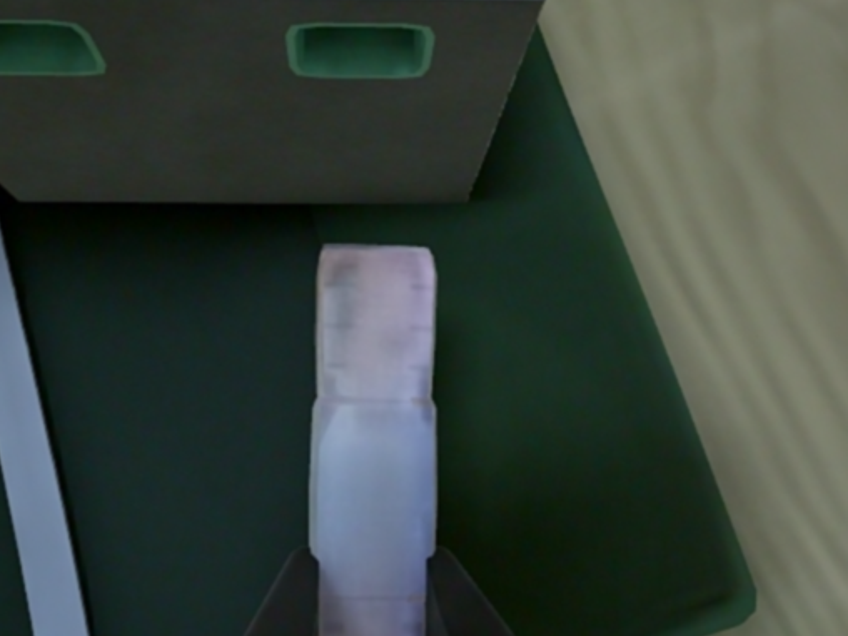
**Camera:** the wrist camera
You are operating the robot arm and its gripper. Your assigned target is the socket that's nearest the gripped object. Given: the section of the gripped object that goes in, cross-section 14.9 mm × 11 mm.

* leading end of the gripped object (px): (375, 248)
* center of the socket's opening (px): (359, 52)
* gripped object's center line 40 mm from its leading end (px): (370, 570)
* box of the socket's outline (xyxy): [292, 26, 428, 75]

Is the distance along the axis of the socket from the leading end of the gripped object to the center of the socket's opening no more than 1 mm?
no
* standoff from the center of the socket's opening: 22.2 mm
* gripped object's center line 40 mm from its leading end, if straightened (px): (375, 573)
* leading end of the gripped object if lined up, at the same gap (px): (359, 225)

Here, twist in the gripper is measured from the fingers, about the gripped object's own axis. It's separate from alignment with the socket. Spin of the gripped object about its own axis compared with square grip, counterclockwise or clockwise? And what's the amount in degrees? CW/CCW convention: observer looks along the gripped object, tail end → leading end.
clockwise, 4°

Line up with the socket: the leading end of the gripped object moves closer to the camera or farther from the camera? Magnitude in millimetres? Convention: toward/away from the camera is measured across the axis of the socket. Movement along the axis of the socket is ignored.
closer, 9.5 mm

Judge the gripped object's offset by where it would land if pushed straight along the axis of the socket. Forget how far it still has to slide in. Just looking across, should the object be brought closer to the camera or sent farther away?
closer

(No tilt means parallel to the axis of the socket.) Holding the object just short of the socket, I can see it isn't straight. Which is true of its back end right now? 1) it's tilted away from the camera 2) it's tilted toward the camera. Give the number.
1

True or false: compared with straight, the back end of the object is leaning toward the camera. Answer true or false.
false

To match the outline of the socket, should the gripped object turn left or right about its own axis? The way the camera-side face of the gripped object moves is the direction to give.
left

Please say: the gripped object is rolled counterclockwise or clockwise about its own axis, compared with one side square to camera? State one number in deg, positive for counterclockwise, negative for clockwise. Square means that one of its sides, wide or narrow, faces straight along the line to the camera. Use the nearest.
-6

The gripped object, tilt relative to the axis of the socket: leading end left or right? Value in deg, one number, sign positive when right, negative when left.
1
